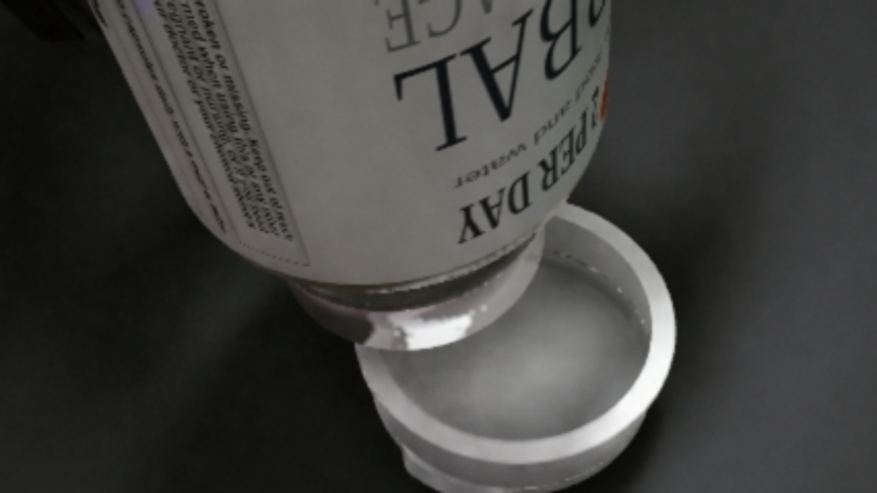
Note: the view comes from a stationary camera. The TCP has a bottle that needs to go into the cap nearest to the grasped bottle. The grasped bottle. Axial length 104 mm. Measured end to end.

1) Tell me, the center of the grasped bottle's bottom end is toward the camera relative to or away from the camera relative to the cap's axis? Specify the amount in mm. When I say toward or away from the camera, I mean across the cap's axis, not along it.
away, 12 mm
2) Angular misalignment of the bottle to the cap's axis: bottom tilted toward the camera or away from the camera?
away
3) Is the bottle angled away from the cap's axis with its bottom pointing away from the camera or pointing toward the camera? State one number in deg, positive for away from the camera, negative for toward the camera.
+2.4
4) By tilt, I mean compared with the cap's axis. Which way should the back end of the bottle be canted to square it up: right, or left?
It should be canted right.
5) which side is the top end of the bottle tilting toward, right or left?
left
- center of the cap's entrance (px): (512,319)
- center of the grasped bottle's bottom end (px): (411,234)
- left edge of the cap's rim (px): (375,321)
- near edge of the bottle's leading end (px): (410,350)
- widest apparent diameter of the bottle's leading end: 265 px
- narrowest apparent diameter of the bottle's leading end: 216 px
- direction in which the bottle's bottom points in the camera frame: [0.14, 0.47, 0.87]
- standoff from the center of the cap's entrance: 2 mm
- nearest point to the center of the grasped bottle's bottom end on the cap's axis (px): (513,308)
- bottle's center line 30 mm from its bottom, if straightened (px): (399,68)
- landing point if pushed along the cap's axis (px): (412,245)
